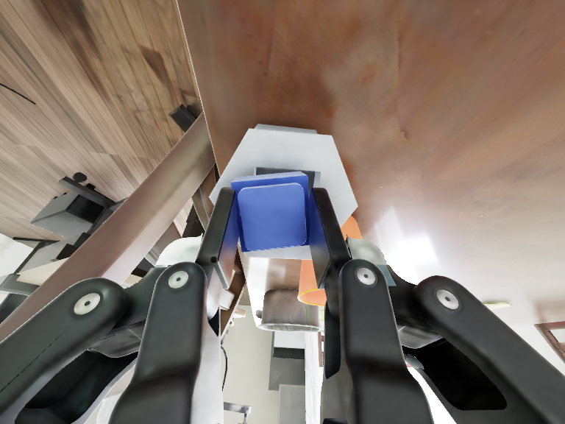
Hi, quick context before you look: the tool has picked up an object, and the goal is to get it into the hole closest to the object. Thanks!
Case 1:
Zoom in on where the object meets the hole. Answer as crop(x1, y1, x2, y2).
crop(180, 120, 360, 300)
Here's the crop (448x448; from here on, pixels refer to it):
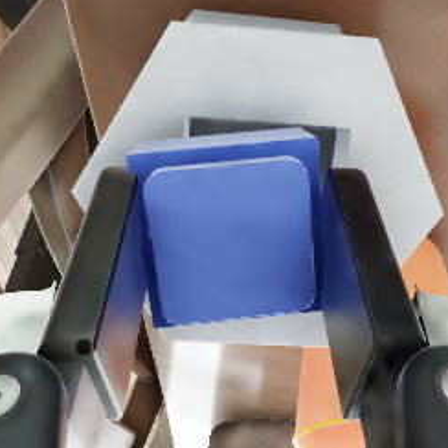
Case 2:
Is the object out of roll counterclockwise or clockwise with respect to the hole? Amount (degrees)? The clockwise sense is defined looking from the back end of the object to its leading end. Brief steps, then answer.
Across its leading end, its midline runs from (154,217) to (304,202)
Matched to the hole, that would run from (153,206) to (304,214)
So it's rolled about 9° counterclockwise
Final answer: Counterclockwise, 9 degrees
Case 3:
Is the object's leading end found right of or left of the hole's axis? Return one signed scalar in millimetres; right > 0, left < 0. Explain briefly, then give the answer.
Leading end at (229,210), hole at (262,203)
Gap along the axis ≈ 2.8 mm
Pushed straight in, it lands at (230,206)
Its miss has a component of 32.1 px left
Scale that way ≈ 4.67 px/mm
Offset = 32.1 / 4.67 = 6.9 mm
Final answer: -6.9
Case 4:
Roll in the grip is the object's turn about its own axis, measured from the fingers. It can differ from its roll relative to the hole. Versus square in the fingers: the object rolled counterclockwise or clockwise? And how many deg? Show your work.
Across its leading end, its midline runs from (154,217) to (304,202)
Square in the fingers, that would run from (153,209) to (304,211)
So it's rolled about 7° counterclockwise
Final answer: Counterclockwise, 7 degrees
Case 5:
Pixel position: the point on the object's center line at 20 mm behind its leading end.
(232,238)
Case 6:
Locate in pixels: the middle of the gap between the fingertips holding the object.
(235,202)
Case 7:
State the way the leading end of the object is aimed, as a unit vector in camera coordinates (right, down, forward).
[-0.07, -0.28, 0.96]
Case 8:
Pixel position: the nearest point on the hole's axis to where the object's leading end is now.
(262,207)
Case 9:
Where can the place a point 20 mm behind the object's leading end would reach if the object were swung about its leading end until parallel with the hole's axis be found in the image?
(228,242)
